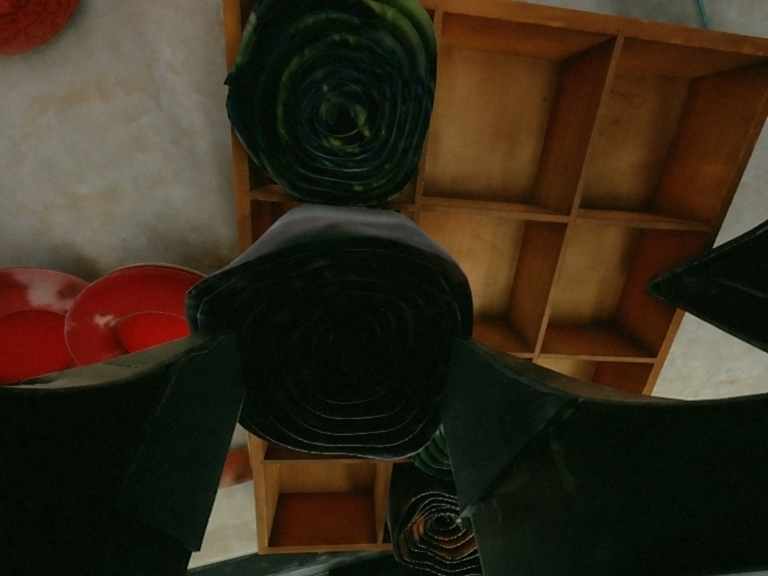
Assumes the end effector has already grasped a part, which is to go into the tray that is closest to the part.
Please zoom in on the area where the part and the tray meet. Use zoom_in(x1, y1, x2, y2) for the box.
zoom_in(120, 70, 510, 460)
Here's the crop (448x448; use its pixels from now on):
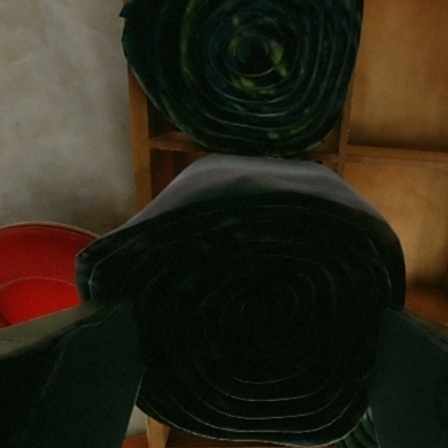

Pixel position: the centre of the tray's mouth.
(243, 243)

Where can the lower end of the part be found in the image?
(260, 249)

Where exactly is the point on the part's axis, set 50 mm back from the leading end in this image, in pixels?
(259, 301)

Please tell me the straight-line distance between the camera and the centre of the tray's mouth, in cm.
18.9 cm

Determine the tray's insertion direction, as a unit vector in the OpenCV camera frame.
[-0.08, -0.35, 0.93]

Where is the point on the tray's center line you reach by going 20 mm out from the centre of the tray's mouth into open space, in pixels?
(241, 258)

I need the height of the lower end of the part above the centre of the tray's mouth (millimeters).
11.1 mm

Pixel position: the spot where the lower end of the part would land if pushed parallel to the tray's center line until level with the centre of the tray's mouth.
(261, 241)

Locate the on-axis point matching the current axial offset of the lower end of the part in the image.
(242, 251)

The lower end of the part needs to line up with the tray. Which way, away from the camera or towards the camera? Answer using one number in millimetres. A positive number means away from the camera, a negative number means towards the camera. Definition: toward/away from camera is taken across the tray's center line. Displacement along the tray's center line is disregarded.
1.8
